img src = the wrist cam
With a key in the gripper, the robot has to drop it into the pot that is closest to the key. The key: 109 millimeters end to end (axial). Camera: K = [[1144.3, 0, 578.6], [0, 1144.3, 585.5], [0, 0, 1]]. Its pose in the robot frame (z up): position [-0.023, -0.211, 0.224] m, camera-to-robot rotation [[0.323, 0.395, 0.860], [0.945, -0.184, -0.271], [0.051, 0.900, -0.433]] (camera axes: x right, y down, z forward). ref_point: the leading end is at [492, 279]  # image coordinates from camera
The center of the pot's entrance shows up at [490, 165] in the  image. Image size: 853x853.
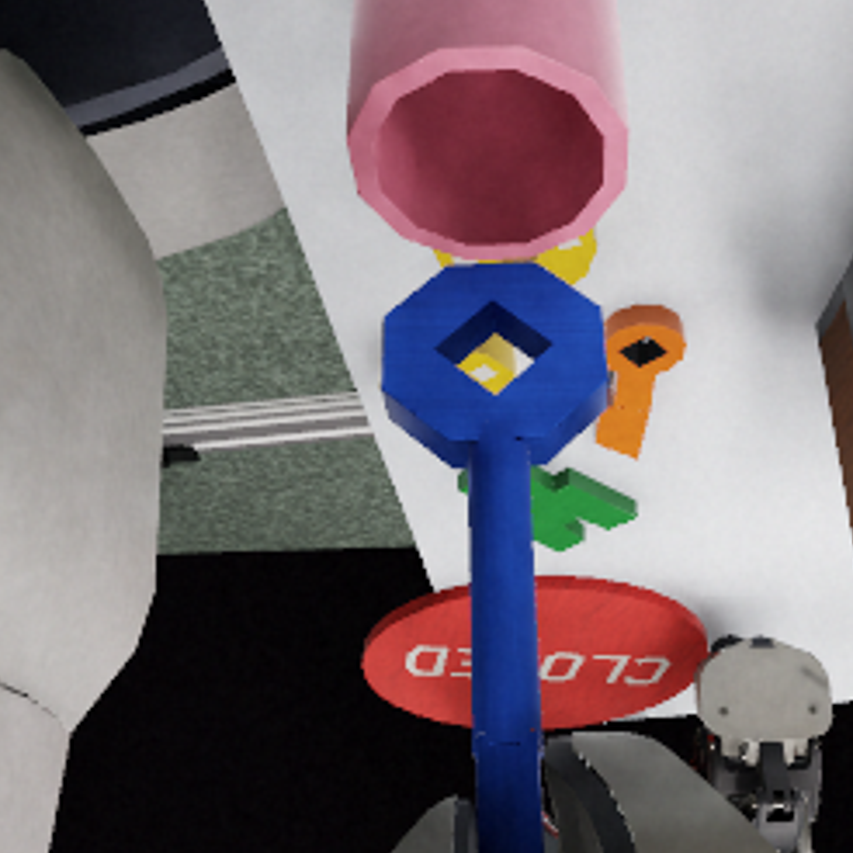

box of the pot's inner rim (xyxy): [371, 68, 605, 246]
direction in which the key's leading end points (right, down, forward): [-0.06, -0.88, 0.46]
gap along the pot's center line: 20.9 mm
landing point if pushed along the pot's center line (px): [490, 183]
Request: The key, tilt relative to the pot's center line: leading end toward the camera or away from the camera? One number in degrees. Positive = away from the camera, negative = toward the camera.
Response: 2
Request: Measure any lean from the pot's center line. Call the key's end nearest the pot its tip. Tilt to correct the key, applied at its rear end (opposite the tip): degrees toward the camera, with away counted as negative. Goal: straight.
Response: -2°
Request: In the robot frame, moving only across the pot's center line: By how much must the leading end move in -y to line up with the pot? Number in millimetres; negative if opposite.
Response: -1.5
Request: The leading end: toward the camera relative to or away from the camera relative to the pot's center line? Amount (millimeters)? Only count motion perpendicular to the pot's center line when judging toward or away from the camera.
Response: away, 4.0 mm
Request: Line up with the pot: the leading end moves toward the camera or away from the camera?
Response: toward
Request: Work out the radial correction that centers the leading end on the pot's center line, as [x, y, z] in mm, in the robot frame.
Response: [-3.7, 1.5, 0.0]
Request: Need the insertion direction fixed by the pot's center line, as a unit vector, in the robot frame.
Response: [0.00, 0.00, -1.00]
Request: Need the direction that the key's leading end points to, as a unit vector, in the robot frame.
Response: [0.03, -0.02, -1.00]
